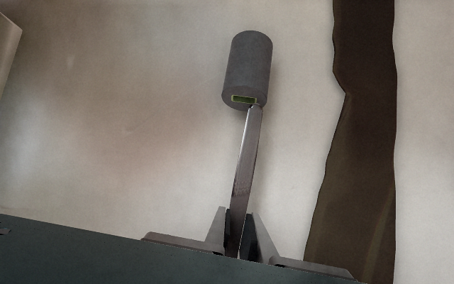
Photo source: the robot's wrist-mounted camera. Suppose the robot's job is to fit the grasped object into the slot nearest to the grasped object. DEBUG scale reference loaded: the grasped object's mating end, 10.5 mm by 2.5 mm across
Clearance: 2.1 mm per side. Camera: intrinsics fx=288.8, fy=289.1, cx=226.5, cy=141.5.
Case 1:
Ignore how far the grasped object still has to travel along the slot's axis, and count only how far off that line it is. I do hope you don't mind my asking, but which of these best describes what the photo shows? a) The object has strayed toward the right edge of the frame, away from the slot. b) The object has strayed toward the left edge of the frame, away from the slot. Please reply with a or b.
a
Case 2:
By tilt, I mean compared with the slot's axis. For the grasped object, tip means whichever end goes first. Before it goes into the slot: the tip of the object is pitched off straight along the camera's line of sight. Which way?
Toward the lens
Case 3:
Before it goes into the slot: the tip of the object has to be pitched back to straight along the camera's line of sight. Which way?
Away from the lens
